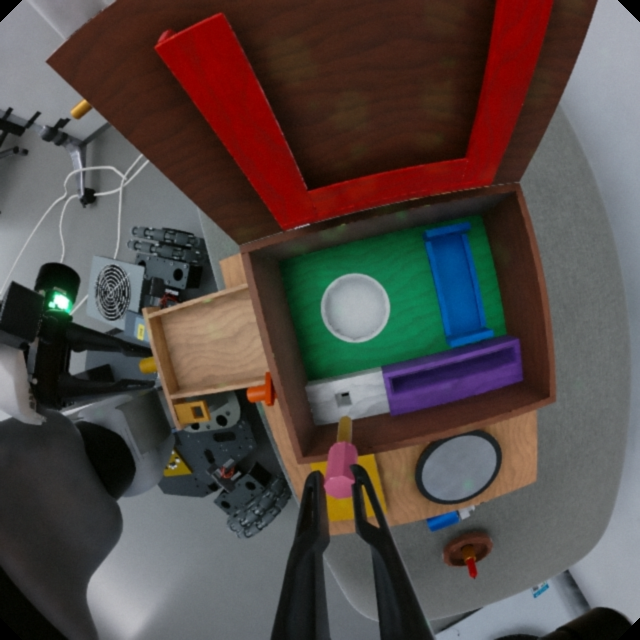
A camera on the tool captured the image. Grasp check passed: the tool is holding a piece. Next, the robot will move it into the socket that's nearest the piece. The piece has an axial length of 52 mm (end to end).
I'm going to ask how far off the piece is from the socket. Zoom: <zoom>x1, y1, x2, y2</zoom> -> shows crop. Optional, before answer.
<zoom>290, 370, 390, 470</zoom>
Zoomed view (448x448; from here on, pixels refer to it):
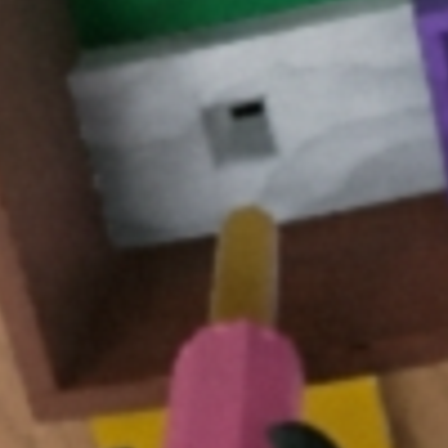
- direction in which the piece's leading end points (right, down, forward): [0.11, -0.19, 0.98]
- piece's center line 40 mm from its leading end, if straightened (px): [217, 405]
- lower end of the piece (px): [249, 217]
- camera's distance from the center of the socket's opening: 17.1 cm
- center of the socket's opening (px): [242, 134]
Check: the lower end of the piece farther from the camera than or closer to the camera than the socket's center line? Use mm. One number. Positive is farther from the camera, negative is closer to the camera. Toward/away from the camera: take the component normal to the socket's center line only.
2.2
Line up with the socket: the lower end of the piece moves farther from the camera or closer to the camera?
closer
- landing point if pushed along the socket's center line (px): [260, 153]
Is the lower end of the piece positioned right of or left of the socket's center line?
right
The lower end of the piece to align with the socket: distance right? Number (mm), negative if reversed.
-2.7
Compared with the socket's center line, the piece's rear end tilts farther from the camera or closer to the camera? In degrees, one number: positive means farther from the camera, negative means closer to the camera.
5
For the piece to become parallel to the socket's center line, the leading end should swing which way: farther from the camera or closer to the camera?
farther
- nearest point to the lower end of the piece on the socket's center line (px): [229, 196]
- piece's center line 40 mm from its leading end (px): [233, 439]
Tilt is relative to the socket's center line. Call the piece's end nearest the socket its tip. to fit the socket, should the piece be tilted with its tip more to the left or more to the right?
right
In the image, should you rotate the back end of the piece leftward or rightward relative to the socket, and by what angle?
Leftward, 3°
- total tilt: 6 degrees
